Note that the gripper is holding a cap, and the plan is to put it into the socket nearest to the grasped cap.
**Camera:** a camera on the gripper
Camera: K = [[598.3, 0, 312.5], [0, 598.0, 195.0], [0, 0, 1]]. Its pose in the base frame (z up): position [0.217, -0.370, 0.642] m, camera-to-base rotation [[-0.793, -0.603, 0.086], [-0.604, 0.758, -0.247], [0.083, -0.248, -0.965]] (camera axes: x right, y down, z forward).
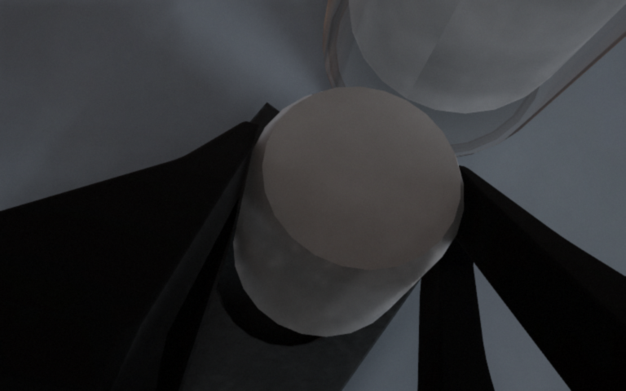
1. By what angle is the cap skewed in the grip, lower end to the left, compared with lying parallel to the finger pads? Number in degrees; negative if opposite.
0
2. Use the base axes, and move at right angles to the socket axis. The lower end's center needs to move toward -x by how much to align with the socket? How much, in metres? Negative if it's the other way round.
-0.0044
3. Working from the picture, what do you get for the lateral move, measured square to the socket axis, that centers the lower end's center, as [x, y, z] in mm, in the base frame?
[4.4, 1.1, 0.0]
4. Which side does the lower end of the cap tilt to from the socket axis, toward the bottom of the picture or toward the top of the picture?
Down
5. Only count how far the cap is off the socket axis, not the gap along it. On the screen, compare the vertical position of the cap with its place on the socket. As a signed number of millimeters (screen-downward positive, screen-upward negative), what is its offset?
+1.8 mm
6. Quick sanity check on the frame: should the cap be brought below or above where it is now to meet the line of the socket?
Above
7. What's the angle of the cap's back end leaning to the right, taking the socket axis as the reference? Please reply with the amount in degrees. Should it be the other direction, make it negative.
7
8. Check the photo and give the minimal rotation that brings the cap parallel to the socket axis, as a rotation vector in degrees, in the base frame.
[-14, -3, 0]
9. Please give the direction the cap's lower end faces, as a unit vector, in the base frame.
[-0.05, 0.25, -0.97]
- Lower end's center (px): [324, 244]
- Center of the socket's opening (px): [293, 261]
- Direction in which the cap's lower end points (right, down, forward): [-0.19, 0.46, 0.87]
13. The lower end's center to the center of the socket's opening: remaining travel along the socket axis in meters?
Can't tell exactly from nearly end-on: about 0.0270 to 0.0440 m. A look from the side would help.
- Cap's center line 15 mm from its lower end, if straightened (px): [333, 229]
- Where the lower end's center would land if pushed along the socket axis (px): [309, 269]
